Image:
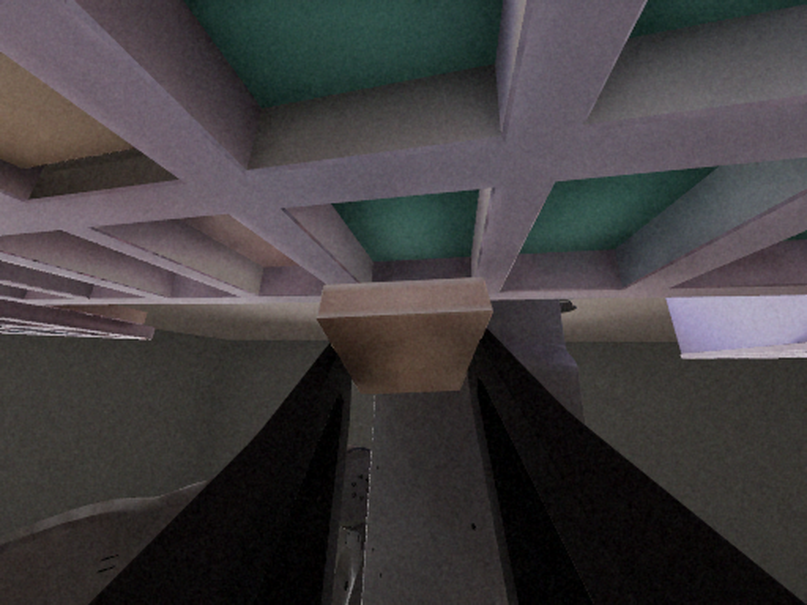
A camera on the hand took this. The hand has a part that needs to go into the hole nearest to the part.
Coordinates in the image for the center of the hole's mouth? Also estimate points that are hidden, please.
(406, 262)
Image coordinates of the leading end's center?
(406, 335)
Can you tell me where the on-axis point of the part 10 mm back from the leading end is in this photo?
(407, 365)
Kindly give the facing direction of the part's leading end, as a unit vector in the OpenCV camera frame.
[-0.02, -0.80, 0.59]
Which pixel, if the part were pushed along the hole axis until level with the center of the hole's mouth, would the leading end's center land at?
(408, 277)
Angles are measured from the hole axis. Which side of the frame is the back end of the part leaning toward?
Right
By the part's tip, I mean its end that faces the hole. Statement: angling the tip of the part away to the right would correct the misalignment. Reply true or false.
true
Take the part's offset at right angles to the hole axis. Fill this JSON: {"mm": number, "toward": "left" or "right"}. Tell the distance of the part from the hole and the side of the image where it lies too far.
{"mm": 1, "toward": "right"}
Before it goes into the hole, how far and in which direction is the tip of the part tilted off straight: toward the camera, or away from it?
21° away from the camera
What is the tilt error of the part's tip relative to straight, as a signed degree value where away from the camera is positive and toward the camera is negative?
+21°
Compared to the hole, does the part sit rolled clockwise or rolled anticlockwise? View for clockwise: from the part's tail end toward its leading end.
clockwise
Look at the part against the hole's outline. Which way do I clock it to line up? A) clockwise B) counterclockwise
B
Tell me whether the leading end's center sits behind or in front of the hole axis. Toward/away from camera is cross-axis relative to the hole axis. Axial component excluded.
behind
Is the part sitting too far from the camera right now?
Yes
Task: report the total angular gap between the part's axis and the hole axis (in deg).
21 degrees
